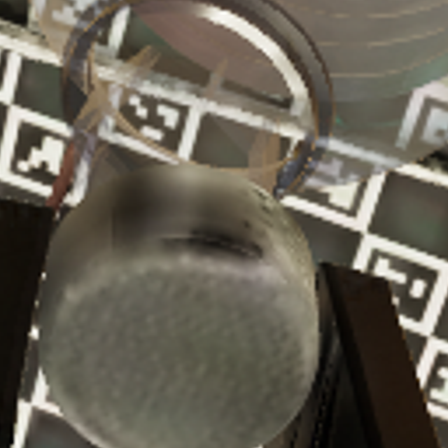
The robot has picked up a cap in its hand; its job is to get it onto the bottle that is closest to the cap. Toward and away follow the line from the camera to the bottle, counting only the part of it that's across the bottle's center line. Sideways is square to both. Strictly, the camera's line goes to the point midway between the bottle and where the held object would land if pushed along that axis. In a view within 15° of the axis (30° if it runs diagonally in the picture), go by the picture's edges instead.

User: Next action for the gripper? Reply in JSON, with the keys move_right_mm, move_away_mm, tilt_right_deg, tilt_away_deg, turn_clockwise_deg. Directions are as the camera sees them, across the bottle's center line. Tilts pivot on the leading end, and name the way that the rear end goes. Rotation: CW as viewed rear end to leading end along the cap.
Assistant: {"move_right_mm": -5.6, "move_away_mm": 2.4, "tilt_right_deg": -14, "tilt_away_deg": 7, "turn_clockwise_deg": 0}
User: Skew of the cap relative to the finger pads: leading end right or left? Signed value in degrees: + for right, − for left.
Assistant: 1.2
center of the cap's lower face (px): [179, 282]
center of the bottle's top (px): [167, 173]
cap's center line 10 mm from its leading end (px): [178, 347]
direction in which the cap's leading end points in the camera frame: [0.01, -0.47, 0.88]
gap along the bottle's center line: 18 mm
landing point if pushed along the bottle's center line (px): [225, 180]
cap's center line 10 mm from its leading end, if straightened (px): [149, 347]
